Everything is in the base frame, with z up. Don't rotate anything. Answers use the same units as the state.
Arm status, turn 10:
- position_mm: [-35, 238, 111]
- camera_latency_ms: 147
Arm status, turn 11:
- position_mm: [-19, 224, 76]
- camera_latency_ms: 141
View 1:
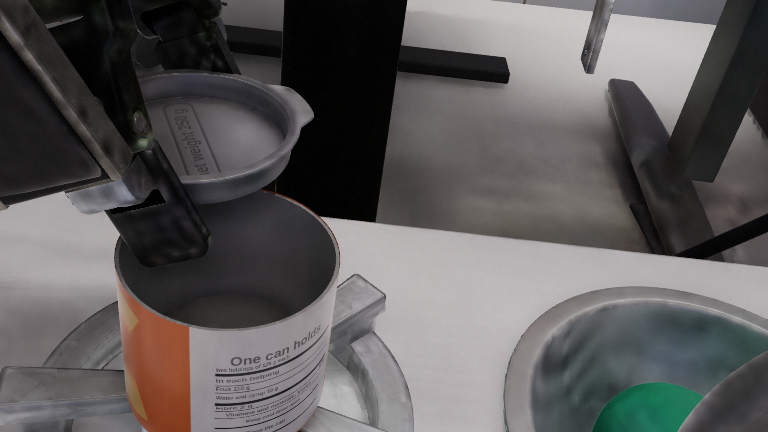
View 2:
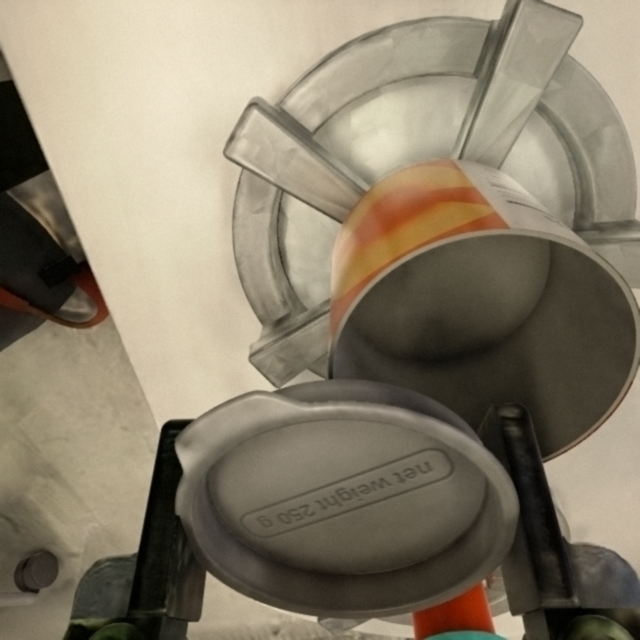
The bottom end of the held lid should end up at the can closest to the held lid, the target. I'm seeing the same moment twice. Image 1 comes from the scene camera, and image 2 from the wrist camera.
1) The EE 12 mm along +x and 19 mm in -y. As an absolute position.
[-7, 205, 76]

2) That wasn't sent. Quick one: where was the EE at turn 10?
[-35, 238, 111]
